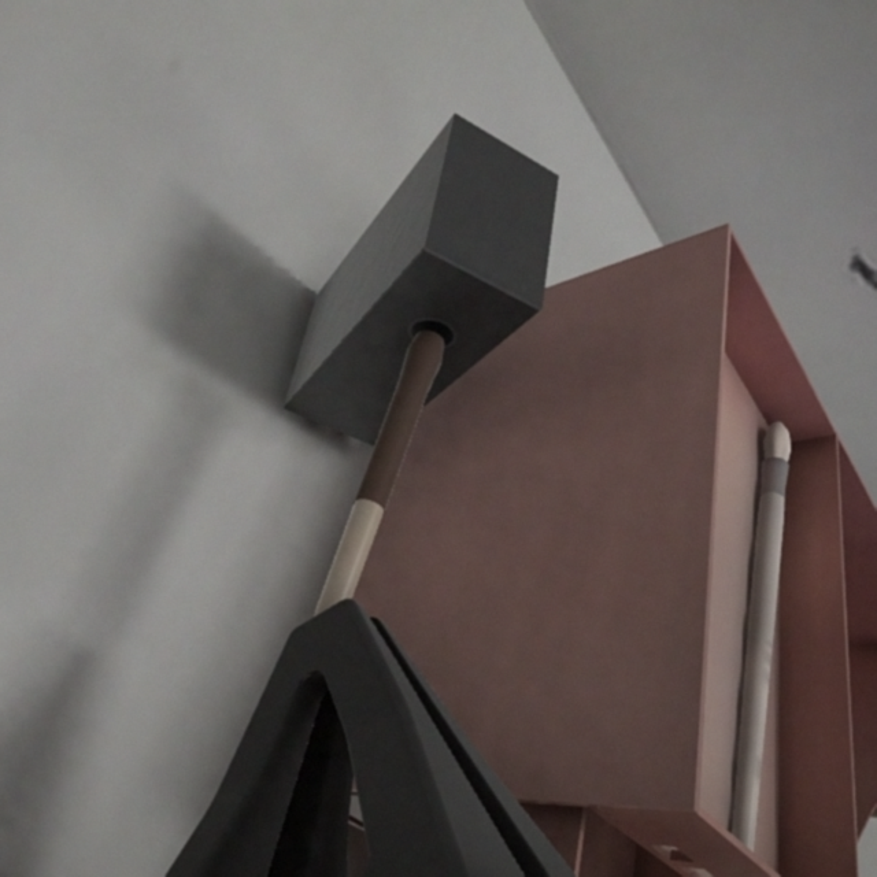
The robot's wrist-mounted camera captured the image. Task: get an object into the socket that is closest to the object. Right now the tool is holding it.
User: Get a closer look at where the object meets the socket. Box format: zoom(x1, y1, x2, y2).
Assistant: zoom(280, 250, 510, 480)
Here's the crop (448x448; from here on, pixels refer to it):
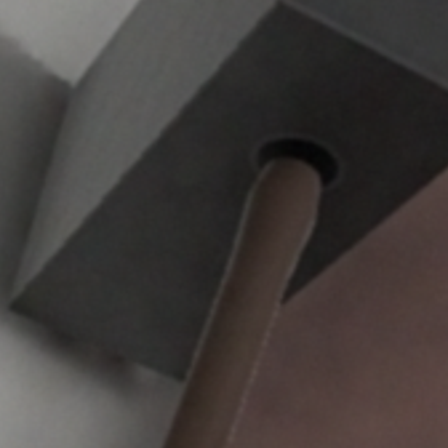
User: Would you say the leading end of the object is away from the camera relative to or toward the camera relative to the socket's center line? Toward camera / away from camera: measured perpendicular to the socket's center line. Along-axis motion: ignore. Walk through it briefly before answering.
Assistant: Leading end at [293, 176], socket at [297, 164]
Gap along the axis ≈ 4.3 mm
Pushed straight in, it lands at [299, 148]
Its miss has a component of 16.1 px toward the camera
Scale that way ≈ 5.03 px/mm
Offset = 16.1 / 5.03 = 3.2 mm
So: Toward
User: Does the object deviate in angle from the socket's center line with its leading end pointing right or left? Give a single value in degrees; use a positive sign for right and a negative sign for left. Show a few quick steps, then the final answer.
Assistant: Leading end at [293, 176]
30 mm back along its center line: [218, 381]
If it were straight, that would be at [248, 394]
The difference has a component of 32.2 px left
At about 9.16 px/mm, that's 32.2 / 9.16 = 3.5 mm
Its back end leans asin(3.5 / 30) = 7° that way, so its leading end points right
So: 7
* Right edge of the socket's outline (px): [338, 172]
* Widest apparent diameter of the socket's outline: 83 px
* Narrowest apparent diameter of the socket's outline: 50 px
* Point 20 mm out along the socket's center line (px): [269, 300]
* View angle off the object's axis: 52°
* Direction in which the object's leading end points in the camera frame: [0.27, -0.80, 0.53]
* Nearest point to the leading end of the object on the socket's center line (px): [291, 192]
